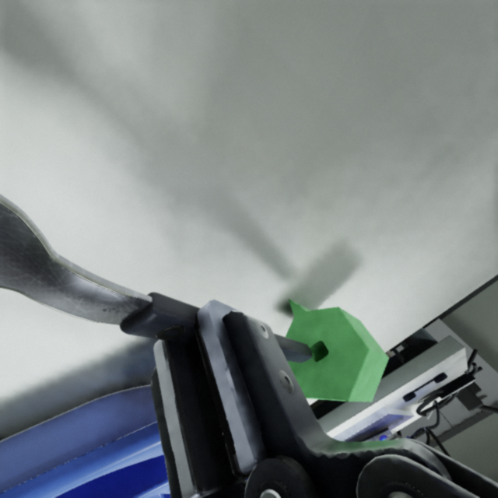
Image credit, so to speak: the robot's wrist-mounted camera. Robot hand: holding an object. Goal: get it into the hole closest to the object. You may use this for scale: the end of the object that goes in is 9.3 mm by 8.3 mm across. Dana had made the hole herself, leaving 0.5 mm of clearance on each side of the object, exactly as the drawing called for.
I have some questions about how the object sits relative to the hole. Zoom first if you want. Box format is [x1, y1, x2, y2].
[270, 310, 370, 410]
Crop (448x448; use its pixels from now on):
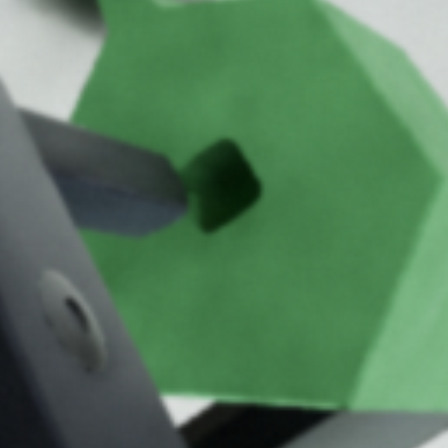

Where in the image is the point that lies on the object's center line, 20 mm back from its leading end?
(91, 180)

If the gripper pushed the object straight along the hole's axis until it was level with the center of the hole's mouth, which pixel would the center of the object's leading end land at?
(182, 204)

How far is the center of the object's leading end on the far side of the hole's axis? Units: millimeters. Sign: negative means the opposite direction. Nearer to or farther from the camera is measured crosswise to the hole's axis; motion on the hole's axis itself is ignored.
4.3

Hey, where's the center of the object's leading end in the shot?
(155, 197)

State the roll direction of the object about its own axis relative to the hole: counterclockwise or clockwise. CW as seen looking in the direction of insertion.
Clockwise

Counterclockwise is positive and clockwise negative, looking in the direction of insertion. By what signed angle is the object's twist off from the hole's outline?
-6°

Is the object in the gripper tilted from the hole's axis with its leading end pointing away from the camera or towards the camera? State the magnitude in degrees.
Away, 7°

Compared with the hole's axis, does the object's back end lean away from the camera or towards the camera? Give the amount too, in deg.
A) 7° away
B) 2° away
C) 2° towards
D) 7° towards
D

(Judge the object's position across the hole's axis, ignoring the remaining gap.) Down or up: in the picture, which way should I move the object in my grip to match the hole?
up

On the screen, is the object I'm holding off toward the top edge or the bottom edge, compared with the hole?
bottom

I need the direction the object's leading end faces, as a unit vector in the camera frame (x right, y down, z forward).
[0.52, 0.40, 0.75]

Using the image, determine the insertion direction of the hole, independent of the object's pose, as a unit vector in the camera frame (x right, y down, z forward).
[0.62, 0.40, 0.68]

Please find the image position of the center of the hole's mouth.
(217, 184)

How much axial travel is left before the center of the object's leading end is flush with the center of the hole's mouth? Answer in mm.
7.3 mm
